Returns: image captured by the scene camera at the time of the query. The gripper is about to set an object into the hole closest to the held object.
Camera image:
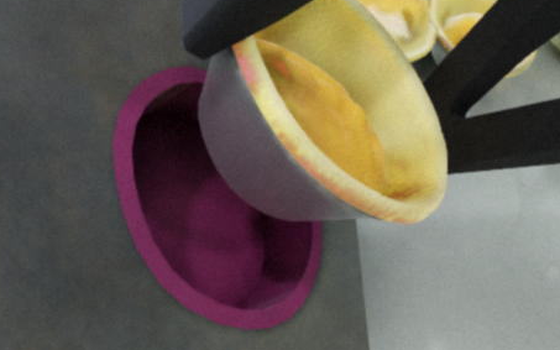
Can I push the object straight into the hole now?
Not yet. Tilt the object's rear end 7° toward the bottom of the picture, pivoting on its leading end. Shift the object 4.6 mm toward the bottom of the picture and 4.7 mm to the near side. Then slide it straight in.
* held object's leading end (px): [264, 148]
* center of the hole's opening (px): [236, 190]
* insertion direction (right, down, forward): [-0.82, 0.38, 0.43]
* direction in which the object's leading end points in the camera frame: [-0.75, 0.48, 0.46]
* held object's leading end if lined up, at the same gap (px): [262, 176]
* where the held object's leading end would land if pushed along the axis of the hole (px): [238, 162]
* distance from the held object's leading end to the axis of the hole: 6.6 mm
